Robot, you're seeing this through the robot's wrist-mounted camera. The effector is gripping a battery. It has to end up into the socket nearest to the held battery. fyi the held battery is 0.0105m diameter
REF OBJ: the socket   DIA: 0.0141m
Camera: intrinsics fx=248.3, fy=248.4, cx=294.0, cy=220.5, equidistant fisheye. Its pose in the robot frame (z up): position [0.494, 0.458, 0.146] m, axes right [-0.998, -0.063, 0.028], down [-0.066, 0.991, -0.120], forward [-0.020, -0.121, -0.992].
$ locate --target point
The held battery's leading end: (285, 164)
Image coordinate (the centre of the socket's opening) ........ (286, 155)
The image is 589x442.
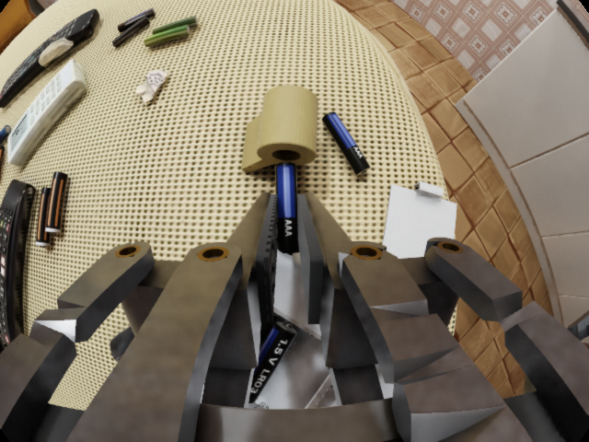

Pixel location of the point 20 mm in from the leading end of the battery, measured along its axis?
(286, 204)
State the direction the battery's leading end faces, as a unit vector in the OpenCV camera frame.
[-0.04, -0.99, 0.13]
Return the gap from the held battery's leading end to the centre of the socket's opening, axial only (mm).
4.1 mm
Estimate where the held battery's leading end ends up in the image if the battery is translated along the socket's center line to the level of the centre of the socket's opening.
(286, 157)
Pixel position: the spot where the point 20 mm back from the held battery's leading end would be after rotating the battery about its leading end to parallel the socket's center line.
(282, 204)
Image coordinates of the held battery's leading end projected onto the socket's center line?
(285, 163)
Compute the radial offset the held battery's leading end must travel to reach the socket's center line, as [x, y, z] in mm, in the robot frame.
[0.0, 0.0, 2.4]
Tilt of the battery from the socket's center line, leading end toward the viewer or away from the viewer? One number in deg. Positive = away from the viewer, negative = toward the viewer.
1
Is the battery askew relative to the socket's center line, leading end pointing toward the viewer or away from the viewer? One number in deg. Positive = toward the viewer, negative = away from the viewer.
-1
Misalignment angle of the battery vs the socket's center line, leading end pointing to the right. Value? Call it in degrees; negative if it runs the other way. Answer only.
-6
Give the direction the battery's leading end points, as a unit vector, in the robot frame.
[0.10, -0.99, -0.01]
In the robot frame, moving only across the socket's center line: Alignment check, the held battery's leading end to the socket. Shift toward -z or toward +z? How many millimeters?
+z, 2.4 mm
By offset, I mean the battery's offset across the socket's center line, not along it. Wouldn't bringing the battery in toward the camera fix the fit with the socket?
Yes
